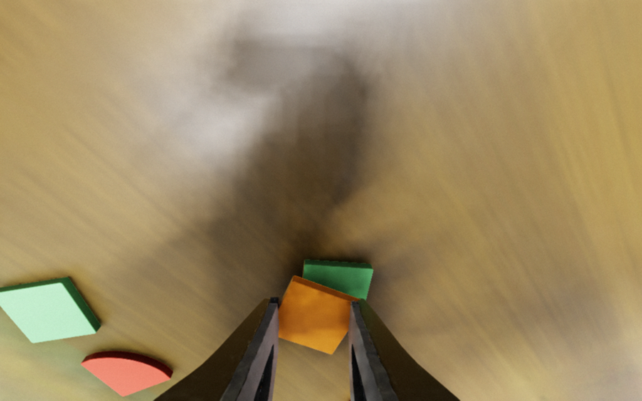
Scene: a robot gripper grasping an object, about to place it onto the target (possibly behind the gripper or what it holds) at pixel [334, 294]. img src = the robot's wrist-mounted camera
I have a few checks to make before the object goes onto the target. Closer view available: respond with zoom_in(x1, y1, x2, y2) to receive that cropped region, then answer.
zoom_in(200, 180, 410, 390)
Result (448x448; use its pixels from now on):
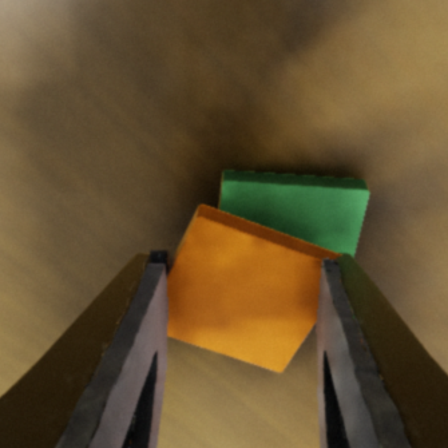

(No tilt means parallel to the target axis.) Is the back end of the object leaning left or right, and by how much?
Left, 5°

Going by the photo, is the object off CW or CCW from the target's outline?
It's off 17° CW.

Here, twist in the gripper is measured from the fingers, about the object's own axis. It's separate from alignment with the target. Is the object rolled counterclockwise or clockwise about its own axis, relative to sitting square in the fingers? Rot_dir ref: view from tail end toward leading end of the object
Clockwise

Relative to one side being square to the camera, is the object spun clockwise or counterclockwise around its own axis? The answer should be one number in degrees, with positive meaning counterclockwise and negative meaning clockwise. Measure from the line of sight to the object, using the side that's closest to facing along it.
-21

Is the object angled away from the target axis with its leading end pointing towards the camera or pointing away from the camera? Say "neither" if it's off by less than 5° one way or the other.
neither
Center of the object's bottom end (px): (243, 284)
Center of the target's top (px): (287, 243)
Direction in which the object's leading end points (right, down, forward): [0.02, -0.41, 0.91]
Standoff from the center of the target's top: 0.81 cm
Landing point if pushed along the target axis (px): (241, 247)
